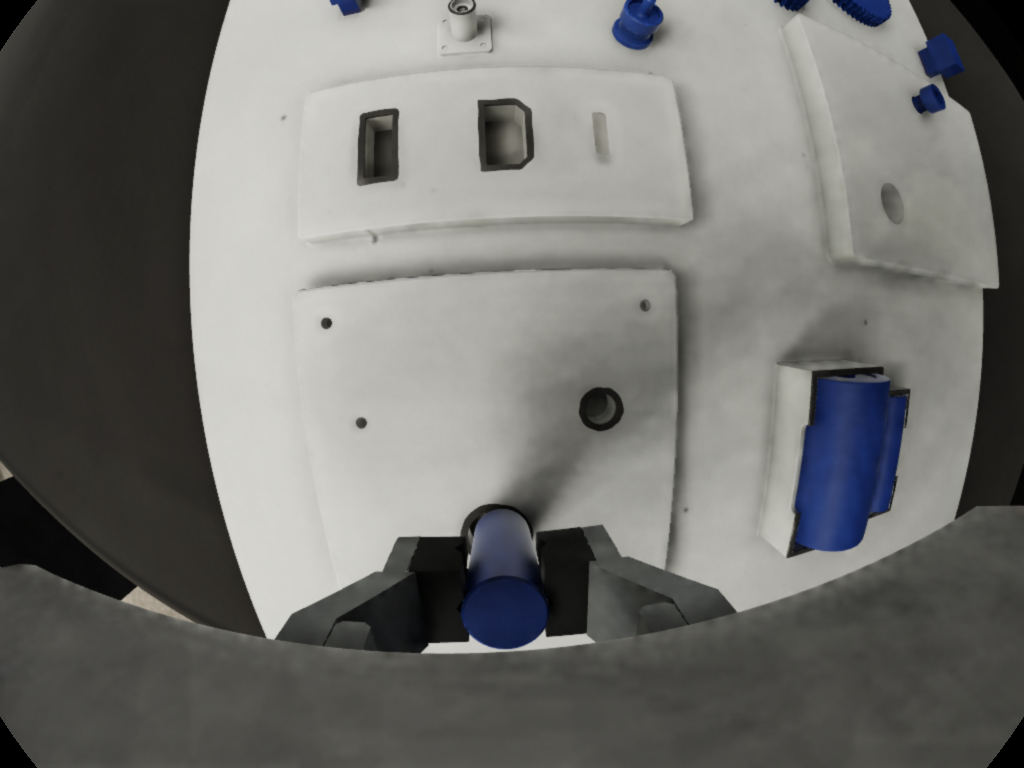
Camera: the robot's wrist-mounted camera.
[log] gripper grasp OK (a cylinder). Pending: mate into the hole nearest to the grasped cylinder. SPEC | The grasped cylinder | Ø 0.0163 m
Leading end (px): x=502, y=534
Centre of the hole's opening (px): x=497, y=536
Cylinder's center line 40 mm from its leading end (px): x=504, y=593
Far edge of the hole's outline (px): x=497, y=560
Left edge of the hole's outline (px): x=467, y=536
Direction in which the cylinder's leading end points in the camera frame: [-0.04, 0.04, 1.00]
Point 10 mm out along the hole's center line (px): x=497, y=553
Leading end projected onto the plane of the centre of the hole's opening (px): x=501, y=529
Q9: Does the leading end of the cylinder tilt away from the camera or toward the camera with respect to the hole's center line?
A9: Away
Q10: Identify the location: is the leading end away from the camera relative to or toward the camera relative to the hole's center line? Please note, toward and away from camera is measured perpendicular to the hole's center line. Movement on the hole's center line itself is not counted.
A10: Toward
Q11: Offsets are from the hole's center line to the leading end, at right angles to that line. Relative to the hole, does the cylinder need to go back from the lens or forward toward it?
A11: Back from the lens, 2.3 mm.
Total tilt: 11 degrees
